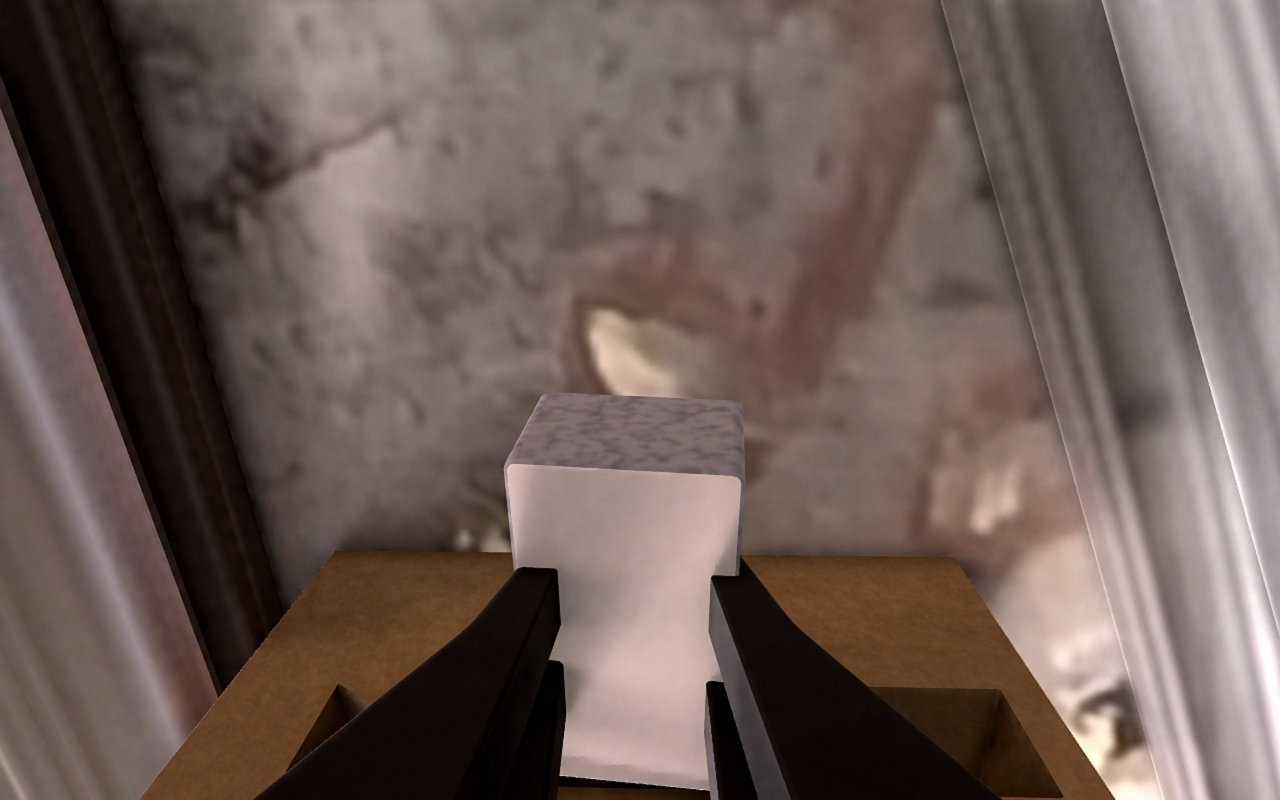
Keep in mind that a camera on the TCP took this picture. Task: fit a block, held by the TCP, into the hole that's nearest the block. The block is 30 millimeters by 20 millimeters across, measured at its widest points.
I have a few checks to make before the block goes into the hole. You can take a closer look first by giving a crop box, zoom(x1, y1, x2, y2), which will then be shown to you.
zoom(400, 250, 950, 800)
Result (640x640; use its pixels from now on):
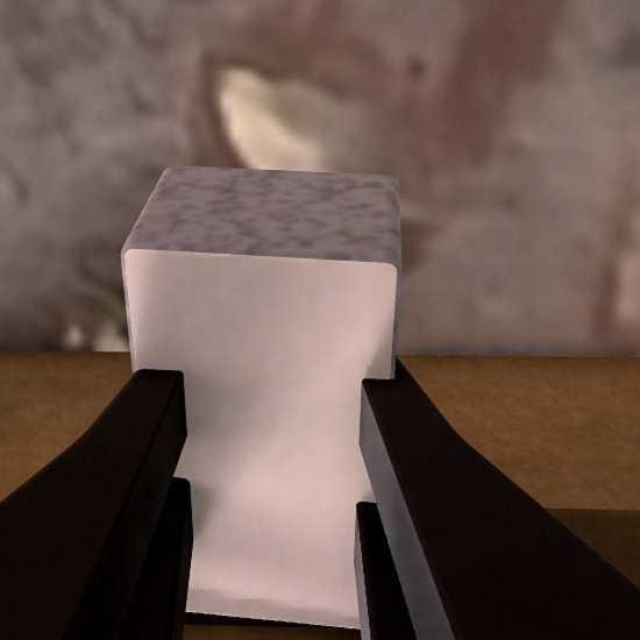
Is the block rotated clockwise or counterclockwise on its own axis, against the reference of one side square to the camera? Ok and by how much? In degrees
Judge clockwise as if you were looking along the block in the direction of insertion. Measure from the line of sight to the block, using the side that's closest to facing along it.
clockwise, 7 degrees
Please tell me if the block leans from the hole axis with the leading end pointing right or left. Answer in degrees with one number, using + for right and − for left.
0
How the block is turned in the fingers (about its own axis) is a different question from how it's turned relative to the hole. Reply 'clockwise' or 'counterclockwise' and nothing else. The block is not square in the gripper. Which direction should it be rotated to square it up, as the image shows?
counterclockwise
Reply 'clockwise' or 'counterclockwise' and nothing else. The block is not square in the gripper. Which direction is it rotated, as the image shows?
clockwise
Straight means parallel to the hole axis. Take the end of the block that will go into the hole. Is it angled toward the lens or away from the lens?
Away from the lens
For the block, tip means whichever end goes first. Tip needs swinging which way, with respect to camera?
Toward the camera.
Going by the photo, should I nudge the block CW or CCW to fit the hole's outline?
Nudge it 4° CCW.
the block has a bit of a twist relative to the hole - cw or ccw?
cw
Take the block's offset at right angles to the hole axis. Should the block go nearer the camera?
No
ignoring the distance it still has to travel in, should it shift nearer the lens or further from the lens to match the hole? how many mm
further from the lens, 5.4 mm
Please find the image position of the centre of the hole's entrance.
(272, 559)
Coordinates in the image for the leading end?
(273, 558)
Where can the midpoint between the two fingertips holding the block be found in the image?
(273, 355)
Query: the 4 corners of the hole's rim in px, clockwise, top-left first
(173, 501), (378, 505), (391, 629), (147, 623)
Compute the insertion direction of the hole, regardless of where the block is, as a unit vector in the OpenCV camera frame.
[0.01, 0.94, 0.35]
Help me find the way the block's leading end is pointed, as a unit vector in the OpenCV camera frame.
[0.00, 0.90, 0.44]
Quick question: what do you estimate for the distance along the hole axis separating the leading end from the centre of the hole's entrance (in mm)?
5.5 mm
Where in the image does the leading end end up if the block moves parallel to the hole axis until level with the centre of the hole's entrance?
(274, 587)
